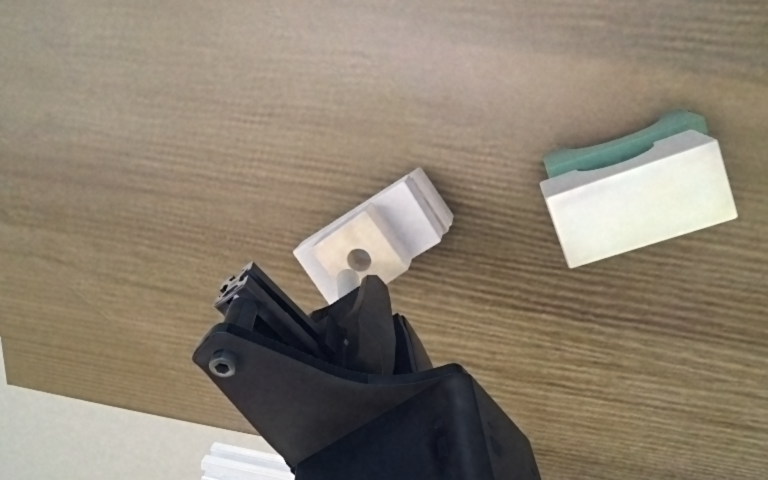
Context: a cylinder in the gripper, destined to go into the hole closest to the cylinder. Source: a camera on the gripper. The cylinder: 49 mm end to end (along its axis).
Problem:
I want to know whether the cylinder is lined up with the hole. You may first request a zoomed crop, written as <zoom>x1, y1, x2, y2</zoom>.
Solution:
<zoom>330, 210, 430, 310</zoom>
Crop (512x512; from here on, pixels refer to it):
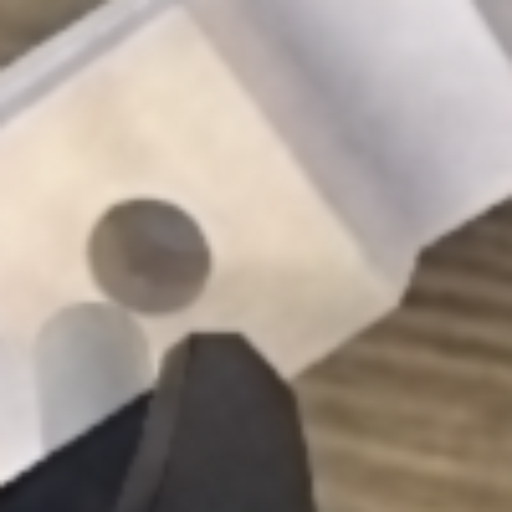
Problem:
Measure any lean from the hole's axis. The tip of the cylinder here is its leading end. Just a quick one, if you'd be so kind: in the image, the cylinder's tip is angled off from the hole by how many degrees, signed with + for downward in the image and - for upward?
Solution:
-4°
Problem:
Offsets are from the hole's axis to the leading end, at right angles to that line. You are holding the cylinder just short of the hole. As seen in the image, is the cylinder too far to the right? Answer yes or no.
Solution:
No
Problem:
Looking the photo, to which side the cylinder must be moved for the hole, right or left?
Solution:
Right
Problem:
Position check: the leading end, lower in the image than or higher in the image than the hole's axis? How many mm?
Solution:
Lower, 1.8 mm
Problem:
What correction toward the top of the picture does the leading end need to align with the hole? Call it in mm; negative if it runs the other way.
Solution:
1.8
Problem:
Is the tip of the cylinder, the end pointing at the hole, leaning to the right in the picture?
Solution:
No
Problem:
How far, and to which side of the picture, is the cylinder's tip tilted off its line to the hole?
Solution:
17° to the left
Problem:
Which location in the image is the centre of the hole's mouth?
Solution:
[148, 258]
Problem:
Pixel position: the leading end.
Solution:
[90, 354]
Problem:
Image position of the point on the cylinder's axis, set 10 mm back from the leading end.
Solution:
[100, 417]
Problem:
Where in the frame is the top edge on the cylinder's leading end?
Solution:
[89, 301]
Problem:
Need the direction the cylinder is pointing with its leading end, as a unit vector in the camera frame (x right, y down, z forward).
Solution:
[-0.13, -0.38, 0.91]
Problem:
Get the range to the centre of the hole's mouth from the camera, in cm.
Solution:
23.7 cm
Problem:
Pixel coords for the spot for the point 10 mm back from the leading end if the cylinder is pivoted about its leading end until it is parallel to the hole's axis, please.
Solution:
[57, 406]
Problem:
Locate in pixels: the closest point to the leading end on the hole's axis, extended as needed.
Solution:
[102, 332]
